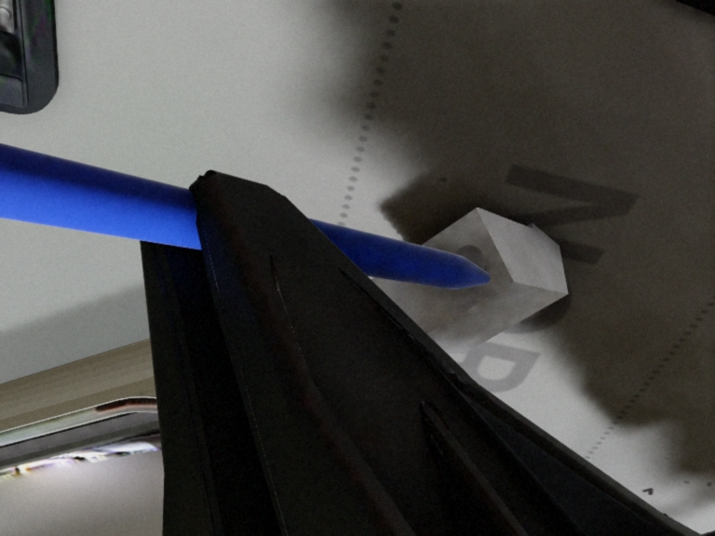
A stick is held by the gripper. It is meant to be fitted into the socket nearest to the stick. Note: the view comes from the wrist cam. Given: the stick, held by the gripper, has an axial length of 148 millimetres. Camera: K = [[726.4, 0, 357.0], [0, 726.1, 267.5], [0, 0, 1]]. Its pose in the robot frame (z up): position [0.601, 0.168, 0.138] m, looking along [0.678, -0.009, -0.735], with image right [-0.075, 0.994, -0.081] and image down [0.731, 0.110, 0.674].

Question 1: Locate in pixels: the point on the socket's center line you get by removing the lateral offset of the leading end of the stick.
(455,262)

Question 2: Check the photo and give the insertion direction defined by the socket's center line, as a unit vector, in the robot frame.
[0.58, 0.58, -0.57]

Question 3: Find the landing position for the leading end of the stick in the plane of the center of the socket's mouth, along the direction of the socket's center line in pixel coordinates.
(498,281)

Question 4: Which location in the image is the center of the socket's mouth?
(467,265)

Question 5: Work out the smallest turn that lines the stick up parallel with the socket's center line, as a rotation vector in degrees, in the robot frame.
[0, 0, 0]

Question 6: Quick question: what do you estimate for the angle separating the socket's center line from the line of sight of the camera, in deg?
28°

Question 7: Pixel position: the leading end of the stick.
(487,278)

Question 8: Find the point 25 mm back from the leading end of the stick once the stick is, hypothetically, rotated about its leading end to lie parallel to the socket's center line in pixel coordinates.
(420,264)

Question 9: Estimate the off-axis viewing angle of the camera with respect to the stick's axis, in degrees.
26°

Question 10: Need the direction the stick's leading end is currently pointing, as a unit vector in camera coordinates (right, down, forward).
[0.59, 0.10, 0.80]

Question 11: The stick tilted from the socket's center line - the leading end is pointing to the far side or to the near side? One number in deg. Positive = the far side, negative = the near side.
0

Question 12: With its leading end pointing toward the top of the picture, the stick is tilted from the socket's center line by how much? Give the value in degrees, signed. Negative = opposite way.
0

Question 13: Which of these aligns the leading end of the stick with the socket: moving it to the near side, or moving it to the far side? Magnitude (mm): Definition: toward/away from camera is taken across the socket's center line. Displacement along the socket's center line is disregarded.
Far side, 7.6 mm

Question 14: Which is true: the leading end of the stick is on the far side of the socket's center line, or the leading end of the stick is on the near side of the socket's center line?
Near side

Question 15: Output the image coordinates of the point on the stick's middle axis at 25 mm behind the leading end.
(420,265)

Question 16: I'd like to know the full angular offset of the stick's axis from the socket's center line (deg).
0°
